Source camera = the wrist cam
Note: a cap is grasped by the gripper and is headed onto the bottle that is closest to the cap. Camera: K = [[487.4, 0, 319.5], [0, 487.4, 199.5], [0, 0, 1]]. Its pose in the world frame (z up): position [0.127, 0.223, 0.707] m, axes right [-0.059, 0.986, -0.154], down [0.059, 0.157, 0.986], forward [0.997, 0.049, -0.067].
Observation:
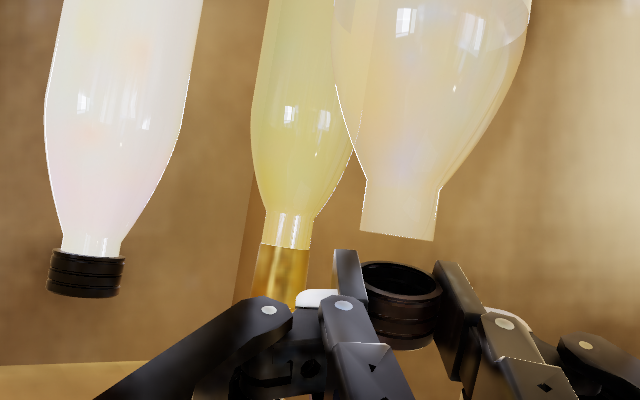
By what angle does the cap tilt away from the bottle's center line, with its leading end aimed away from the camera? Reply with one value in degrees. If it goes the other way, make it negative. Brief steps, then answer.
If it were straight, the cap would be seen about 94° from end-on
It's seen about 112° from end-on
Its tail end leans 112 - 94 = 18° further from the camera, so its leading end points nearer to the camera
So: -18
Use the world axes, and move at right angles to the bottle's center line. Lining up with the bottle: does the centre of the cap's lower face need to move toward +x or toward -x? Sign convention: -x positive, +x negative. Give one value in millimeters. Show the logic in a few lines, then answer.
Move to the right ≈ -2.5 mm, along [-0.22, 0.98, 0.00]
Move further from the camera ≈ 7.0 mm, along [0.98, 0.22, 0.00]
x: -2.5 × -0.22 + 7.0 × 0.98 = 7.4 mm
So: -7.4
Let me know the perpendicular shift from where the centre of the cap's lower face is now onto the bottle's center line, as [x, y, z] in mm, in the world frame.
[7.3, -0.9, 0.0]
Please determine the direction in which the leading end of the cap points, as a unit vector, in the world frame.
[-0.32, -0.05, -0.95]
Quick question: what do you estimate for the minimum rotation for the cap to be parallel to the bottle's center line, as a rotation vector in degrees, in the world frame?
[3, -19, 0]
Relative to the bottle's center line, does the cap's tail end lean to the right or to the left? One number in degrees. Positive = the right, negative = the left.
-1
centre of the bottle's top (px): [395, 235]
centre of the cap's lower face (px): [397, 277]
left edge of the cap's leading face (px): [352, 269]
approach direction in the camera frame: [0.15, -0.99, 0.07]
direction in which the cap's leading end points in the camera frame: [0.12, -0.96, -0.26]
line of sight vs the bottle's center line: 89°
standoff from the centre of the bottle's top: 13.6 mm
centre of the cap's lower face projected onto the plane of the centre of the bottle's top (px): [403, 236]
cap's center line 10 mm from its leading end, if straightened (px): [392, 308]
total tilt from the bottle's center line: 19°
